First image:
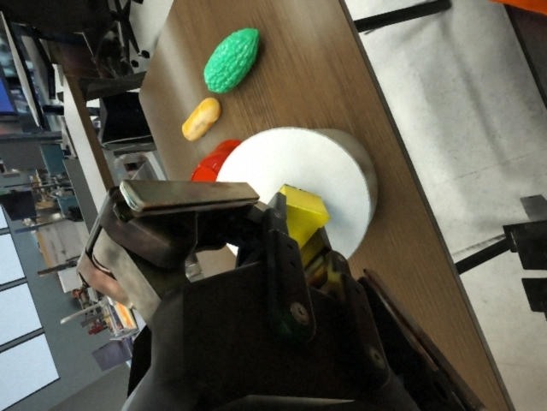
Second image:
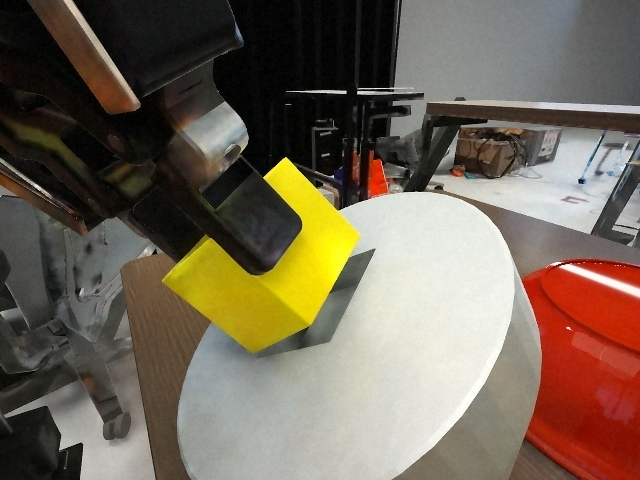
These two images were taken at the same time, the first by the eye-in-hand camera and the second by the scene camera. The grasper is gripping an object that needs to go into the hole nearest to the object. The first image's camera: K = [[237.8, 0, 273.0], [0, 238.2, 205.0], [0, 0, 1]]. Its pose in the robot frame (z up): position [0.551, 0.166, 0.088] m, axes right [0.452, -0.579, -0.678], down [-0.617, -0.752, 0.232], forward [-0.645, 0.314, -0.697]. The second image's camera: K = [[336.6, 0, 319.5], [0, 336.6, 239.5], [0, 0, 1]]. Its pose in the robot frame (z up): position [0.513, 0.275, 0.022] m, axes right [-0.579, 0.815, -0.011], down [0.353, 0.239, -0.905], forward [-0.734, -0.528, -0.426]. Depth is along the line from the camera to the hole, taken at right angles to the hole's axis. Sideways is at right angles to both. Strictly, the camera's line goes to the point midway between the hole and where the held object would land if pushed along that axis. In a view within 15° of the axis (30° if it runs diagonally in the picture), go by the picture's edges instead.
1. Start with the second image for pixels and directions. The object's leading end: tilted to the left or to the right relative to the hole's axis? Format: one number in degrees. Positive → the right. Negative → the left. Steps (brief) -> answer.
Leading end at (308, 292)
10 mm back along its center line: (288, 273)
If it were straight, that would be at (292, 272)
The difference has a component of 3.4 px to the left
At about 3.02 px/mm, that's 3.4 / 3.02 = 1.1 mm
Its rear end leans asin(1.1 / 10) = 6° that way, so its leading end points to the right
Answer: 6
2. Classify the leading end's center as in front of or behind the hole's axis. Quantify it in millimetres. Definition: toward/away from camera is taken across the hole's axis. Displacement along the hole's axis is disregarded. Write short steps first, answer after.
The second image: leading end at (308, 292), hole at (318, 301)
The first image: leading end at (285, 210), hole at (286, 210)
Let g be the gap along the axis, d the offset away from the second image's camera, and s the offset to the right in the second image
s ≈ -0.7 mm
In the second image it looks 4.2 mm out along the axis: 0.83 g + 0.56 d = 4.2
In the first image it looks -0.6 mm across the axis (right is positive): 0.71 d - 0.71 s = -0.6
Solving: g = 6.1 mm, d = -1.5 mm
Answer: 1.5 mm in front
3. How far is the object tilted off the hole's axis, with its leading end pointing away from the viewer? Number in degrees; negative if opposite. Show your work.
Leading end at (308, 292)
10 mm back along its center line: (288, 273)
If it were straight, that would be at (292, 272)
The difference has a component of 2.4 px away from the viewer
At about 1.38 px/mm, that's 2.4 / 1.38 = 1.7 mm
Its rear end leans asin(1.7 / 10) = 10° that way, so its leading end points toward the viewer
Answer: -10
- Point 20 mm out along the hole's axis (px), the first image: (283, 217)
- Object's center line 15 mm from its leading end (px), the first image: (286, 218)
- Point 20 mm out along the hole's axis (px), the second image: (286, 262)
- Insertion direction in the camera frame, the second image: [0.53, 0.72, 0.44]
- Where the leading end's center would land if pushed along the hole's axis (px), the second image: (318, 304)
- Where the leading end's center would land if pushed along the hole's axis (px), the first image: (287, 208)
